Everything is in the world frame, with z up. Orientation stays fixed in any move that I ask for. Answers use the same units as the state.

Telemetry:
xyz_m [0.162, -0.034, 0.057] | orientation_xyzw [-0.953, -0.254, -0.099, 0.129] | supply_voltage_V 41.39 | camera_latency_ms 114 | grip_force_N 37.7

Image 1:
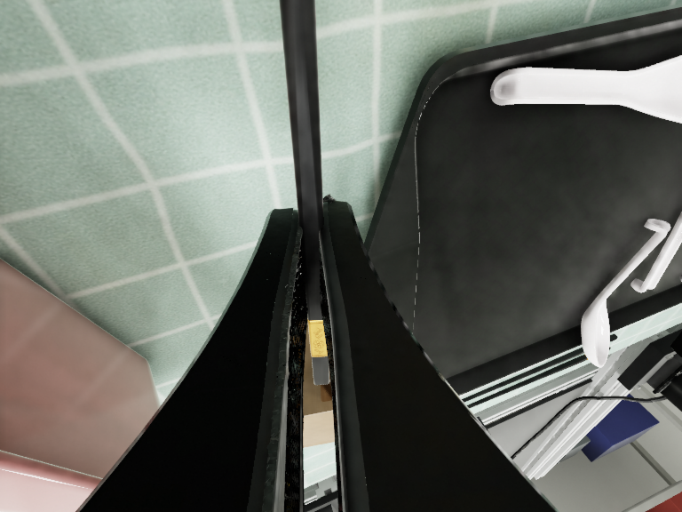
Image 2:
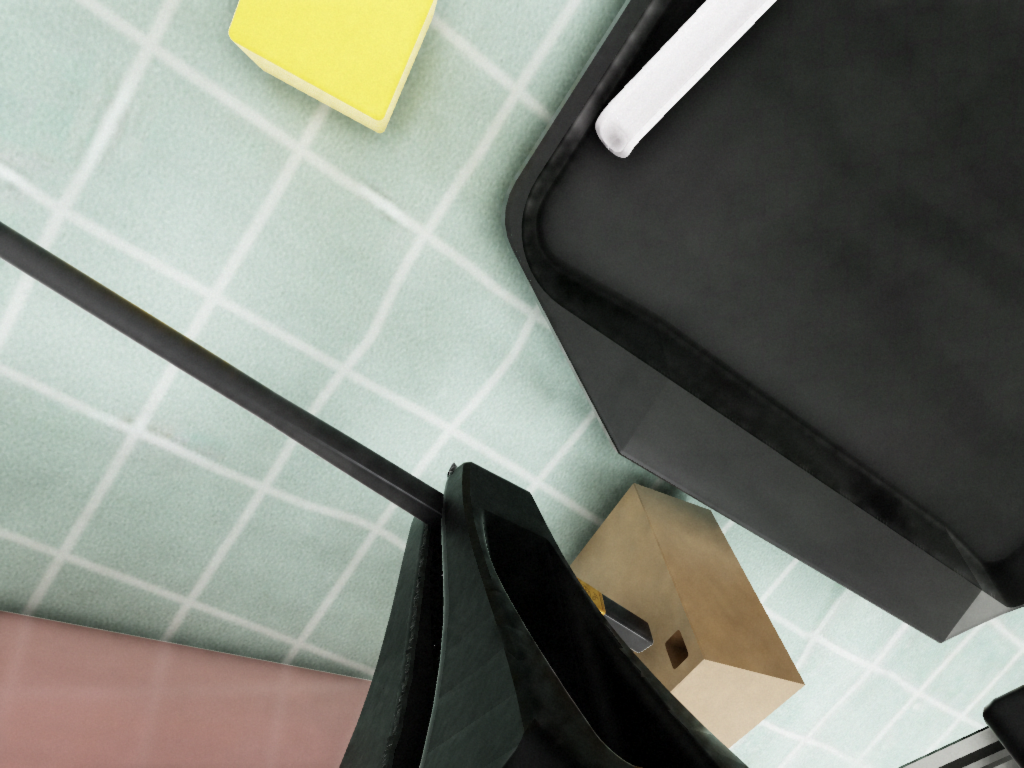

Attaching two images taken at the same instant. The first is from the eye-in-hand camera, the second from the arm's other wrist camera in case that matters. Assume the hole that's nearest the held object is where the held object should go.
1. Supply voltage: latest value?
41.39 V

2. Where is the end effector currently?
[0.162, -0.034, 0.057]
